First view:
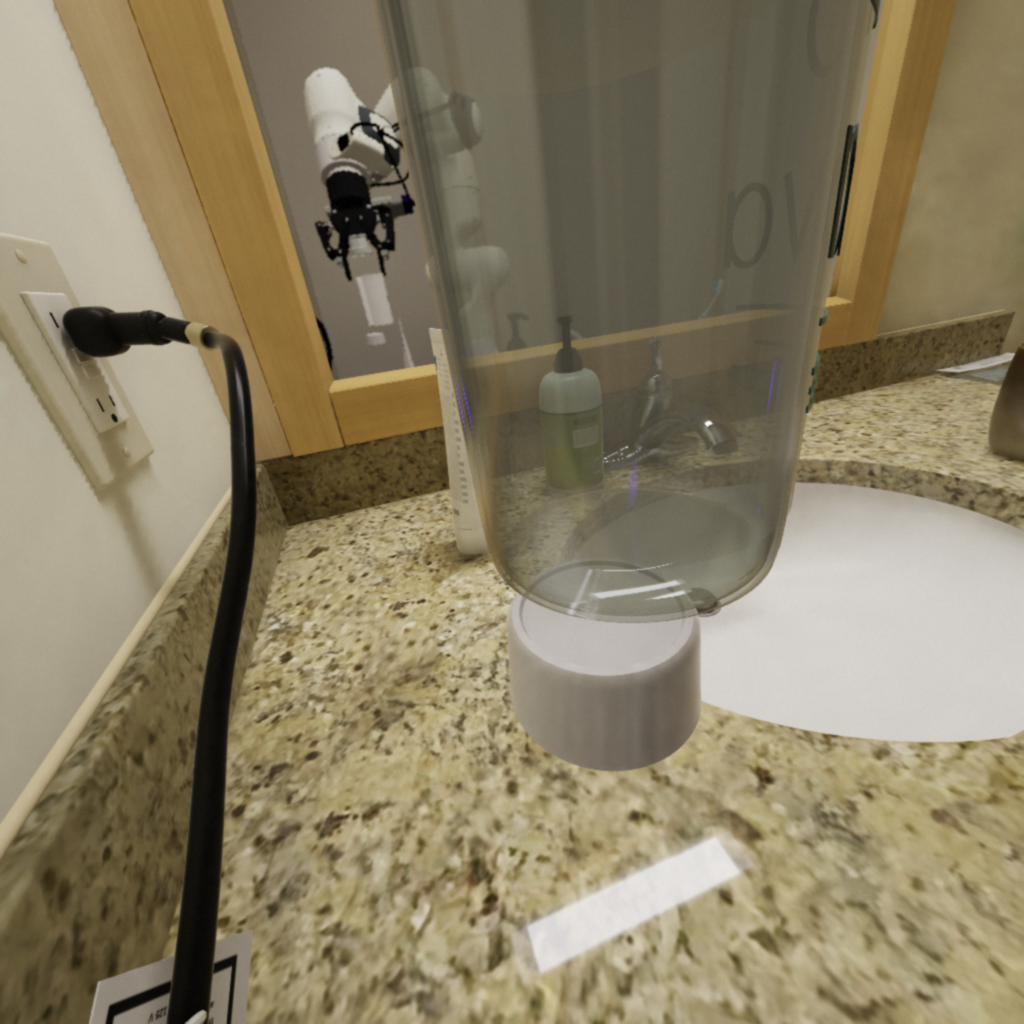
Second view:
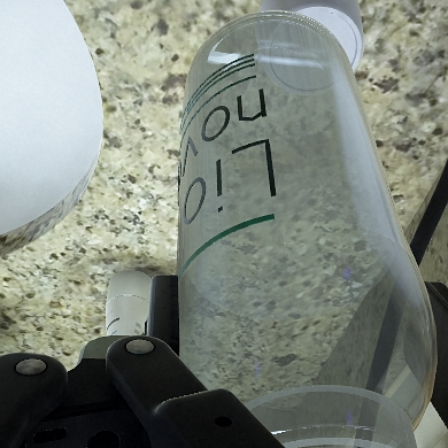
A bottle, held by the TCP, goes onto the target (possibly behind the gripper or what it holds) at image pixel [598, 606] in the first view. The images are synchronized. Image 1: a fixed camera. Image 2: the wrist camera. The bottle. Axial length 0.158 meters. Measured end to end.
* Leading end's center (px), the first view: [622, 539]
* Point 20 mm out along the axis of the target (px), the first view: [595, 507]
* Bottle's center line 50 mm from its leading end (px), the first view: [613, 266]
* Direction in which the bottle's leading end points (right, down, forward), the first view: [0.14, 0.89, 0.44]
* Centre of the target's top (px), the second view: [313, 53]
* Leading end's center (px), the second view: [267, 84]
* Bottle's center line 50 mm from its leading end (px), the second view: [279, 180]
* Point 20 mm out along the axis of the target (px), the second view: [319, 85]
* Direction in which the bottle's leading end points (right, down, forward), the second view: [0.00, -0.74, 0.67]
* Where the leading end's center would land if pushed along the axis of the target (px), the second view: [266, 79]
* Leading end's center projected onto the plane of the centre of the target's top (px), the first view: [623, 554]

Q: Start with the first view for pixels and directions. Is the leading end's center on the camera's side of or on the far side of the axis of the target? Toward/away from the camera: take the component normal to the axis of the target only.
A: Far side

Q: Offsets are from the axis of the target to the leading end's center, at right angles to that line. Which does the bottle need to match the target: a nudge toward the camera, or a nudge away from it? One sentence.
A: It needs a nudge toward the camera.

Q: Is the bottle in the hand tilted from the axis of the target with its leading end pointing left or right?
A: Right

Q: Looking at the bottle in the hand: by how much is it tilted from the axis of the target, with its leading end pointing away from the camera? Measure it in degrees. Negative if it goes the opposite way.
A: -0.4

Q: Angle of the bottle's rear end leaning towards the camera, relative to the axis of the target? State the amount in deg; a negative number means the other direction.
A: -0.4
